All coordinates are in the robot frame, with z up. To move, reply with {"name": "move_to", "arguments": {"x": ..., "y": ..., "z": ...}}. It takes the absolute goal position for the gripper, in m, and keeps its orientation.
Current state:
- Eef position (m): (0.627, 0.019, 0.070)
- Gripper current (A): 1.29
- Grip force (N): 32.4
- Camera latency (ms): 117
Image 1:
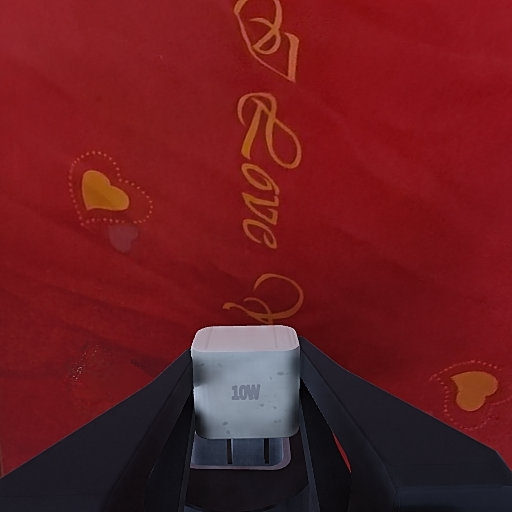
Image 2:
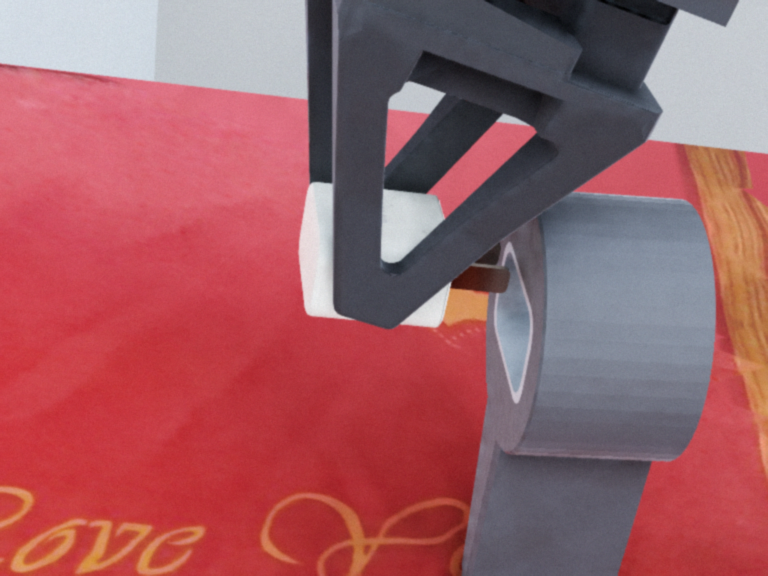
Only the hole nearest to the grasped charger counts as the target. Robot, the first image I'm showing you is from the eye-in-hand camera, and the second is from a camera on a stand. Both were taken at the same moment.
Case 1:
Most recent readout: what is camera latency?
117 ms
